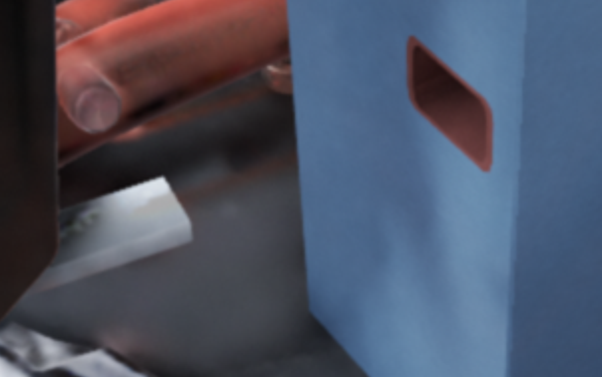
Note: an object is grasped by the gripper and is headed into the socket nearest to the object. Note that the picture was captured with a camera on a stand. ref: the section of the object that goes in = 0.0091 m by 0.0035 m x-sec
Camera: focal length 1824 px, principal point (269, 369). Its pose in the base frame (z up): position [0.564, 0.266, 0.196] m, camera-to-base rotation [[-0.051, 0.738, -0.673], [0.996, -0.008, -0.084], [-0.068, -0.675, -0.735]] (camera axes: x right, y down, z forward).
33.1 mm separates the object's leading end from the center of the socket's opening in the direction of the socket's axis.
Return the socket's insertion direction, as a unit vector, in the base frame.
[-0.56, 0.83, 0.00]
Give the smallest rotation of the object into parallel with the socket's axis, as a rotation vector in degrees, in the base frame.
[1, 1, 7]
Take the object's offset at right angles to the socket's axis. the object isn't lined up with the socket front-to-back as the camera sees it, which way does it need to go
forward, toward the camera
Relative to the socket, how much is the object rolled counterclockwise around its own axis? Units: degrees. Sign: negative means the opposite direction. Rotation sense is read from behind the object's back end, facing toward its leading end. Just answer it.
-1
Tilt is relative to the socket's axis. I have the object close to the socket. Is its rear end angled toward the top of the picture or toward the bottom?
Top
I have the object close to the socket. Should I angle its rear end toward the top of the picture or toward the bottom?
Bottom
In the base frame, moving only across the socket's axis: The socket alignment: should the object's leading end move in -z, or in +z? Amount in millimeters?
4 mm +z
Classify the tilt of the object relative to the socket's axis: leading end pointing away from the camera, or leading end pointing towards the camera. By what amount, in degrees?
5° towards
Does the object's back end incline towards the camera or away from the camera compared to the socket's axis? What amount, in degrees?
5° away
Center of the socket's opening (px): (448, 103)
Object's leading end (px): (177, 208)
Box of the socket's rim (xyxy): [412, 40, 487, 168]
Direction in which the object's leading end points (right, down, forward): [0.91, -0.33, 0.24]
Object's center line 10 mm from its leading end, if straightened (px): (101, 243)
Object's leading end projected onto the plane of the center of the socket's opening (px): (414, 101)
